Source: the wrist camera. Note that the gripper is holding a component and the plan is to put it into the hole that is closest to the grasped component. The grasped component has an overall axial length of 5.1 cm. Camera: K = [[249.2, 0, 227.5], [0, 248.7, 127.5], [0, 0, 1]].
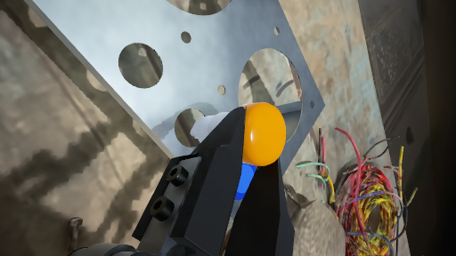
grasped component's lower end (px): [201, 131]
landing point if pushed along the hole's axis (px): [200, 131]
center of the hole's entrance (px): [192, 127]
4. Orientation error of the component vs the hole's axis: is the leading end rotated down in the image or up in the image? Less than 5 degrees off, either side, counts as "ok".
ok
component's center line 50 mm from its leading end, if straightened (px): [269, 135]
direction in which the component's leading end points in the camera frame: [-0.66, -0.01, 0.75]
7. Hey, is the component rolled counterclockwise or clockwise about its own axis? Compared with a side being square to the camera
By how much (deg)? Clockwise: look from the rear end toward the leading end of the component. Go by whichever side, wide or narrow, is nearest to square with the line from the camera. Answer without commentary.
clockwise, 30.3 degrees
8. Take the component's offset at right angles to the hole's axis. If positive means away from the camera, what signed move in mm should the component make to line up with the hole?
-5.8 mm
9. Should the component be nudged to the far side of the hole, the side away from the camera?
No
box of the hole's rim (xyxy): [174, 108, 208, 147]
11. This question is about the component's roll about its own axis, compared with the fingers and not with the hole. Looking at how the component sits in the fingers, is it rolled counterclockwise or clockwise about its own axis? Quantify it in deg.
counterclockwise, 9.7 degrees
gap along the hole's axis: 0.4 mm
